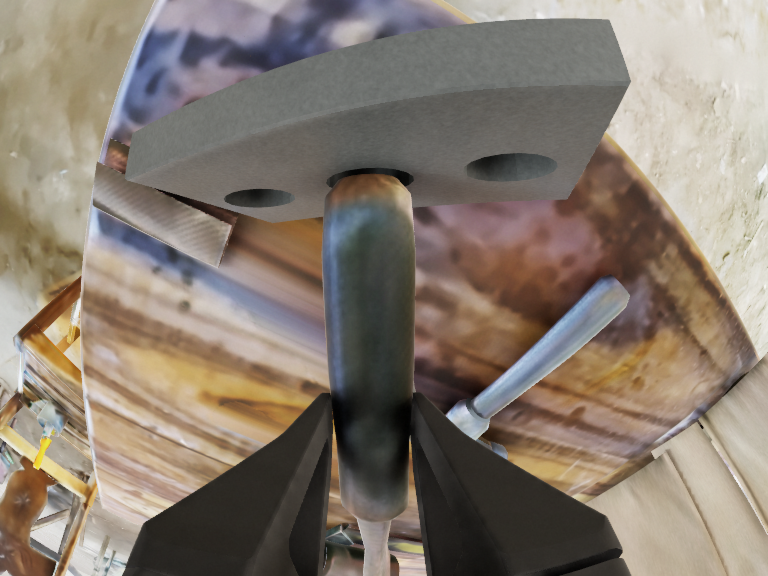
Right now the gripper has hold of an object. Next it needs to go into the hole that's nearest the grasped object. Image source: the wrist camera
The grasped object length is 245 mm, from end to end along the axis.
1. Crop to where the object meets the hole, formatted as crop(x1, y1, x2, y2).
crop(200, 90, 590, 480)
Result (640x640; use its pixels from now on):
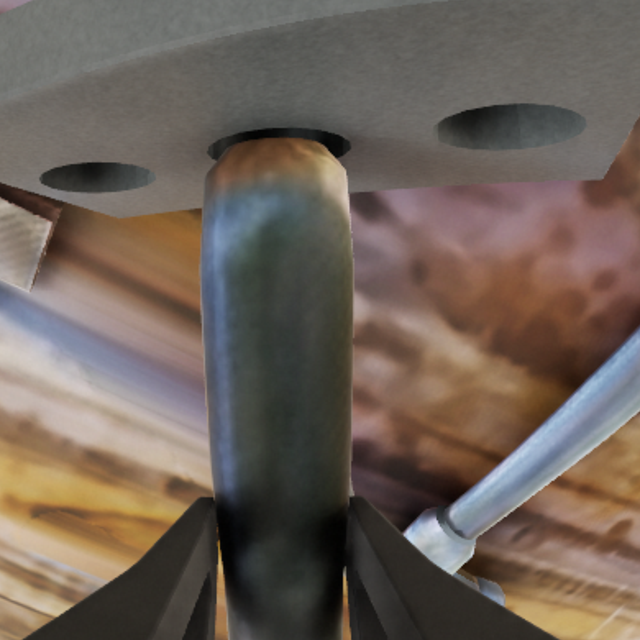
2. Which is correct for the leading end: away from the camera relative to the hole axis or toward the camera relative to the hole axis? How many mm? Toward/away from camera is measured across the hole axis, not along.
3.2 mm toward
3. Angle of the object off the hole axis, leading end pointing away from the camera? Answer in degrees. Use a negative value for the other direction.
-3
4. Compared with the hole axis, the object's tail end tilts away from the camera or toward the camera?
Away
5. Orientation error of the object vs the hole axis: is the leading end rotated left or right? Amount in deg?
0 deg
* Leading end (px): x=274, y=150
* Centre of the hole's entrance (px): x=278, y=150
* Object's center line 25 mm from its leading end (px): x=276, y=282
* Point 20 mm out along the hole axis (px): x=279, y=251
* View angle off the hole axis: 71 deg
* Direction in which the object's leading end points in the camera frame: [-0.02, -1.00, -0.02]
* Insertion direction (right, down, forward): [-0.01, -1.00, 0.03]
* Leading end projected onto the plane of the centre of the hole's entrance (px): x=274, y=144
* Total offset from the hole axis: 3.2 mm
